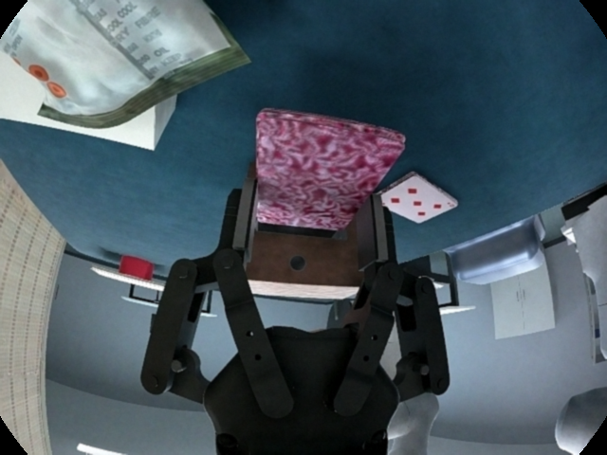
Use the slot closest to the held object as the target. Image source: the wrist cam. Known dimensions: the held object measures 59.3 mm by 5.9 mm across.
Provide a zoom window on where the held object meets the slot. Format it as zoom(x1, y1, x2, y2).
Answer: zoom(190, 90, 400, 300)
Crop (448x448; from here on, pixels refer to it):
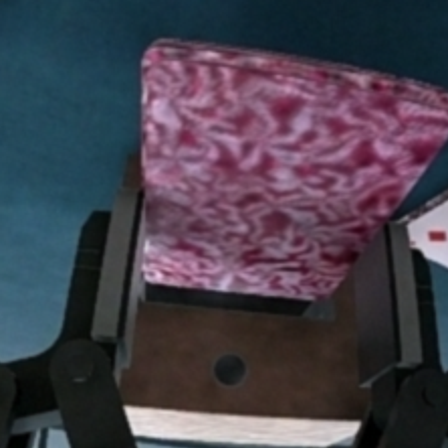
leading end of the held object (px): [237, 283]
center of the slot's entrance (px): [233, 295]
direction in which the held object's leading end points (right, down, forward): [-0.15, 0.40, 0.90]
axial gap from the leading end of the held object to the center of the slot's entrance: 15 mm
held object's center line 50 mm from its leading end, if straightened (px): [272, 191]
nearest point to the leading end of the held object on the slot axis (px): [240, 276]
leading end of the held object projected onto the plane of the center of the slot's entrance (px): [230, 302]
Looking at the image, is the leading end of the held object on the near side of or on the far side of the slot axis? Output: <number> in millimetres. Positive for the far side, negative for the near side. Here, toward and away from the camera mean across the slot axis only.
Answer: -3
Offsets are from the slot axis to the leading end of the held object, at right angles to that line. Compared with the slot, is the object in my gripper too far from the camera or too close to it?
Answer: It's too close to the camera.
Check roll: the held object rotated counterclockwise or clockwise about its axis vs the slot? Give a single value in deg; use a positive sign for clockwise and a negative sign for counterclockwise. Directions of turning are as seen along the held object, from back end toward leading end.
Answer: 0
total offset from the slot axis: 3 mm
